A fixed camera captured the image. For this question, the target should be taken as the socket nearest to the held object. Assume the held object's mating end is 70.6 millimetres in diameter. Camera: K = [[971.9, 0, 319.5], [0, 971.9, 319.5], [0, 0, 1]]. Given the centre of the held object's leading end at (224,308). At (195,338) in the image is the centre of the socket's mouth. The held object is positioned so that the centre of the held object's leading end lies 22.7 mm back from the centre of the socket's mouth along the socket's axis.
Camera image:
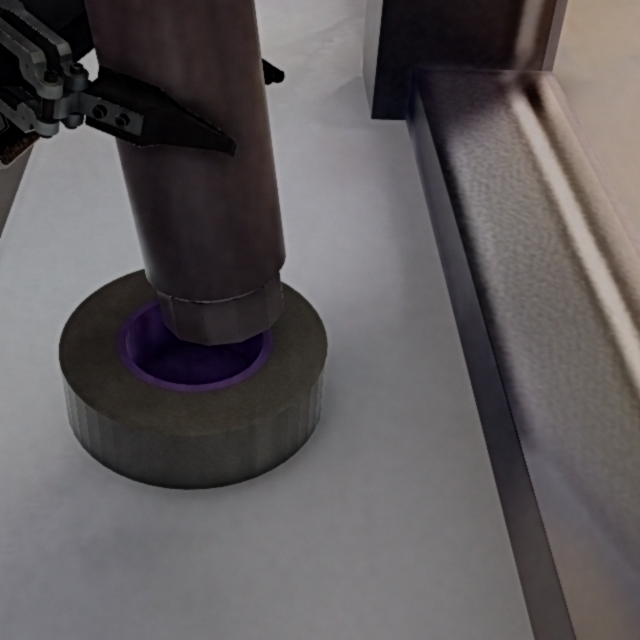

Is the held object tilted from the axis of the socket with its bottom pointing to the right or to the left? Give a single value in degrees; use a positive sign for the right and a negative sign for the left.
8

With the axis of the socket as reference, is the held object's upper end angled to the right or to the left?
left

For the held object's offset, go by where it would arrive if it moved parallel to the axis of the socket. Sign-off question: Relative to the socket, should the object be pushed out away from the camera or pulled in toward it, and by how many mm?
Out away from the camera, 3 mm

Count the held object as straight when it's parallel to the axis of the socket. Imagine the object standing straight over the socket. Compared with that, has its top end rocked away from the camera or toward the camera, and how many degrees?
Away from the camera, 4 degrees.

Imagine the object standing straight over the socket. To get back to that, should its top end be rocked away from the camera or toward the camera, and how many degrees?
Toward the camera, 4 degrees.

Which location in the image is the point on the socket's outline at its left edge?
(125,340)

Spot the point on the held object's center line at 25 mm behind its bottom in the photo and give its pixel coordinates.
(217,268)

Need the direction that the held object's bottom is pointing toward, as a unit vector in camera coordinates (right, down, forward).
[0.08, 0.81, 0.59]

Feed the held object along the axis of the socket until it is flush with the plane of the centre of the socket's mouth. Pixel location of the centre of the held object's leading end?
(224,341)

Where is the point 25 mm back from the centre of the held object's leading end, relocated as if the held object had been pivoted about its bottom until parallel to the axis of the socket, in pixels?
(223,269)
